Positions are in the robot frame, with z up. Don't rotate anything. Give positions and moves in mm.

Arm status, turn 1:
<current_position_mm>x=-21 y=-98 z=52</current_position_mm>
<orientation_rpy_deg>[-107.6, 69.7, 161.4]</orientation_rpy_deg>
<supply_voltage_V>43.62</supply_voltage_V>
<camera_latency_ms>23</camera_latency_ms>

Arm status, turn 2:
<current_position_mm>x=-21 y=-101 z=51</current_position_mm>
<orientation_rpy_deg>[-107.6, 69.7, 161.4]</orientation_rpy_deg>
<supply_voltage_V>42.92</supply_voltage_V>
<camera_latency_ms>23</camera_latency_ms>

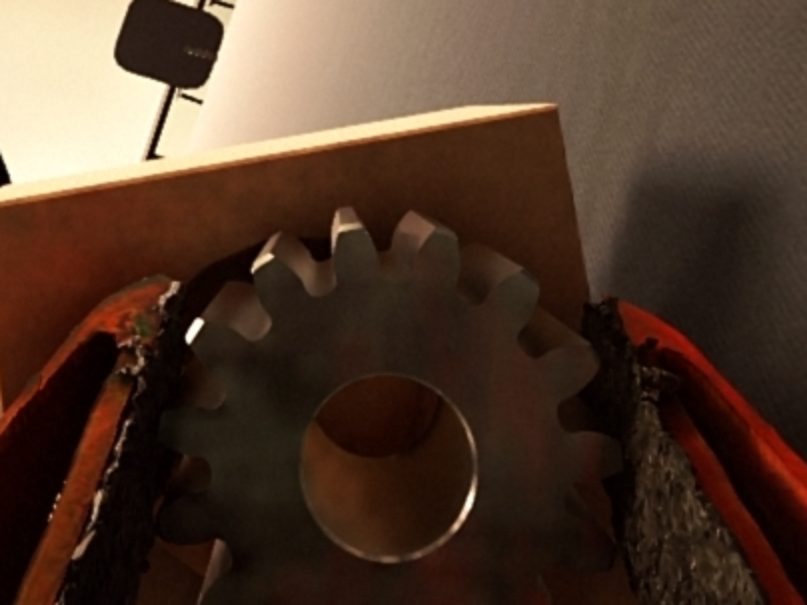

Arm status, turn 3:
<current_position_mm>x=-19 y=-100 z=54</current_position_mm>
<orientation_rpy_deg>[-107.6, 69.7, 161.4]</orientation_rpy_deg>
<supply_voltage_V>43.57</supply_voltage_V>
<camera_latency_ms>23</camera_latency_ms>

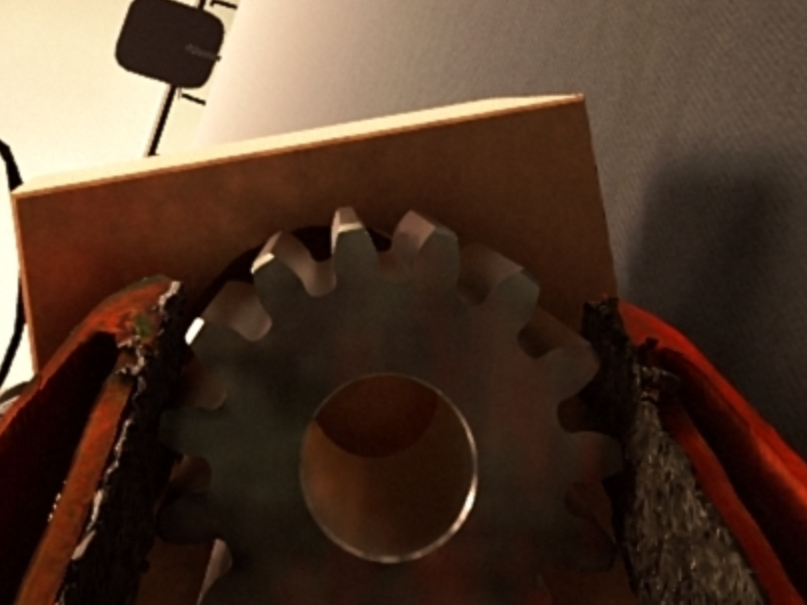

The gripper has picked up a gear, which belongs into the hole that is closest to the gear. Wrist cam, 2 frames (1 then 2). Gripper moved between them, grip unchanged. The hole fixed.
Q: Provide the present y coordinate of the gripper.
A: -100
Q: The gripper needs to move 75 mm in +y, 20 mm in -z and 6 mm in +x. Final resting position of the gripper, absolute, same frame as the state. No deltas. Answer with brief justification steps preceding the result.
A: Now at x=-19 y=-100 z=54
Move by x=6 y=75 z=-20
x: -19 + 6 = -13
y: -100 + 75 = -25
z: 54 - 20 = 34
Answer: x=-13 y=-25 z=34
